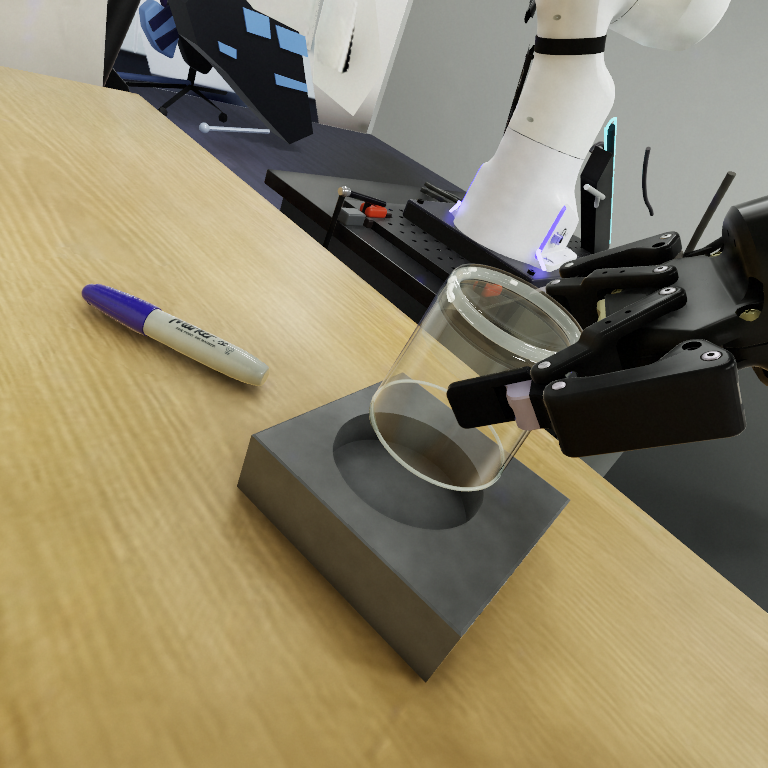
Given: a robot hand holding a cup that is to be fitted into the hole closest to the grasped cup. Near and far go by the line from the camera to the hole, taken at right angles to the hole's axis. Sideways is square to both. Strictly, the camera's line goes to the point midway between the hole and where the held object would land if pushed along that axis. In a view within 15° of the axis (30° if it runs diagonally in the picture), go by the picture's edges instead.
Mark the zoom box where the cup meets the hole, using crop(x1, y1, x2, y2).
crop(210, 240, 550, 580)
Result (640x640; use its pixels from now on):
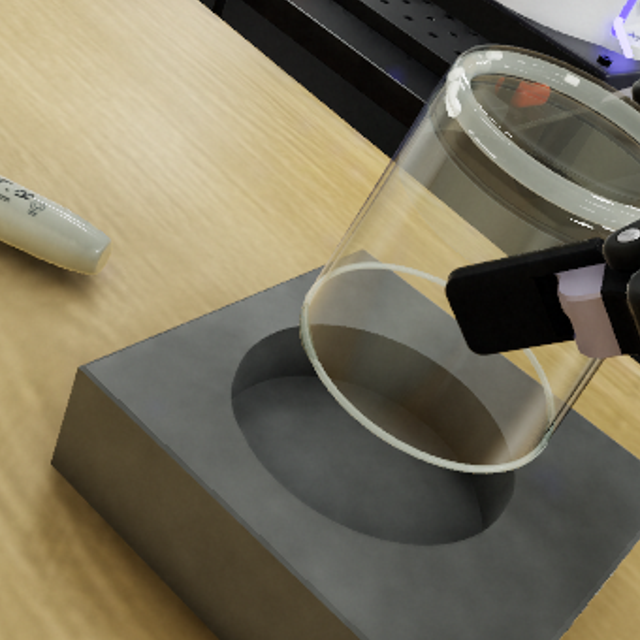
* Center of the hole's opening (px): (376, 424)
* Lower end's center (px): (427, 363)
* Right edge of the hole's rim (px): (512, 498)
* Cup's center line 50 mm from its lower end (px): (510, 237)
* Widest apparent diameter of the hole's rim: 303 px
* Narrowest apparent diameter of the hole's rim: 188 px
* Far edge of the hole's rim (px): (416, 350)
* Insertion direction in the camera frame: [-0.34, 0.78, 0.53]
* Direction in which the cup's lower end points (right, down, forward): [-0.39, 0.73, 0.57]
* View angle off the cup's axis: 54°
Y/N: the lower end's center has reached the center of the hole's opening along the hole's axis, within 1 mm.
No
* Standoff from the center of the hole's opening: 0.0141 m
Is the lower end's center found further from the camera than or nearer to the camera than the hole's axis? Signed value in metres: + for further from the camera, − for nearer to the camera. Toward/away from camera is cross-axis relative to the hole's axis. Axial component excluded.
0.0190
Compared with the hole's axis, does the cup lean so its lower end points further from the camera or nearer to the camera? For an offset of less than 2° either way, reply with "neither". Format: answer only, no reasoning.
Further
